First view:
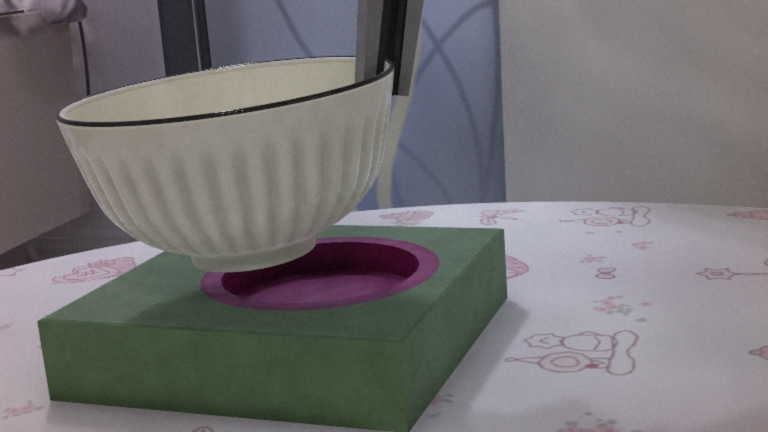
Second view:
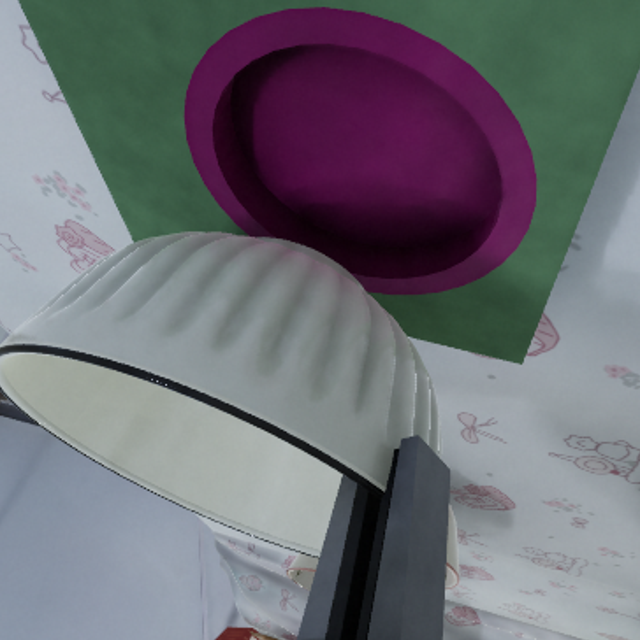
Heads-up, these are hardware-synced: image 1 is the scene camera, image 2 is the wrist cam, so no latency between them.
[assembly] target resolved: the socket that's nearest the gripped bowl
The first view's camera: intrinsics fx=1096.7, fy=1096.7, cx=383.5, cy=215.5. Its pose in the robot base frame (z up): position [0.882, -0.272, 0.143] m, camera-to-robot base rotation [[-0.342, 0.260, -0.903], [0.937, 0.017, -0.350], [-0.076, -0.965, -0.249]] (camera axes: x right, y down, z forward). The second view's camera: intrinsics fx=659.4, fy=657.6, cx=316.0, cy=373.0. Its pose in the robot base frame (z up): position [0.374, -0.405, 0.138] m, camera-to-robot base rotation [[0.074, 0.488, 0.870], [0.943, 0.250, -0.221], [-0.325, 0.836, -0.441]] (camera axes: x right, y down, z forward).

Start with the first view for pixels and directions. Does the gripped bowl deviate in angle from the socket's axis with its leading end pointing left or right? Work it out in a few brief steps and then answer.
Leading end at (254, 251)
50 mm back along its center line: (232, 120)
If it were straight, that would be at (240, 118)
The difference has a component of 7.5 px left
At about 2.79 px/mm, that's 7.5 / 2.79 = 2.7 mm
Its tail end leans asin(2.7 / 50) = 3° that way, so its leading end points right
Final answer: Right

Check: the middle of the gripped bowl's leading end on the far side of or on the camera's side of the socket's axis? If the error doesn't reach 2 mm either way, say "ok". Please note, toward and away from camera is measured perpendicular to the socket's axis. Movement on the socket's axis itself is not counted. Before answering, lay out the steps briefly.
The first view: leading end at (254, 251), socket at (320, 269)
The second view: leading end at (299, 290), socket at (350, 182)
Let g be the gap along the axis, d the offset away from the first view's camera, and s the offset to the right in the first view
s ≈ -24.3 mm
In the first view it looks 9.2 mm out along the axis: 0.96 g + 0.29 d + 0.01 s = 9.2
In the second view it looks -1.6 mm across the axis (right is positive): -0.71 d + 0.71 s = -1.6
Solving: g = 16.5 mm, d = -22.0 mm
Final answer: Camera's side

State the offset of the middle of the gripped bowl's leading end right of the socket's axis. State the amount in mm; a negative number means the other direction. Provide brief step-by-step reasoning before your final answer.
Leading end at (254, 251), socket at (320, 269)
Gap along the axis ≈ 16.5 mm
Pushed straight in, it lands at (259, 293)
Its miss has a component of 63.2 px left
Scale that way ≈ 2.6 px/mm
Offset = 63.2 / 2.6 = 24.3 mm
Final answer: -24.3
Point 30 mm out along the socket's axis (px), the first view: (313, 196)
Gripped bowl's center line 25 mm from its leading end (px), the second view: (265, 359)
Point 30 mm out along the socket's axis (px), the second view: (313, 268)
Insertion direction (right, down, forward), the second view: [0.33, -0.84, 0.44]
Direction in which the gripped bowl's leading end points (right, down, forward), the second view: [0.36, -0.84, 0.40]
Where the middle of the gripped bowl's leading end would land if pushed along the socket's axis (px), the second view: (317, 248)

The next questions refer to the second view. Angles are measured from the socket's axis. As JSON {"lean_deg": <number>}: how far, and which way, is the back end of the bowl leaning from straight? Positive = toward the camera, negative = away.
{"lean_deg": -3}

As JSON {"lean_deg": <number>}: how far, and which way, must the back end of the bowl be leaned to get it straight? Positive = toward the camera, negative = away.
{"lean_deg": 3}
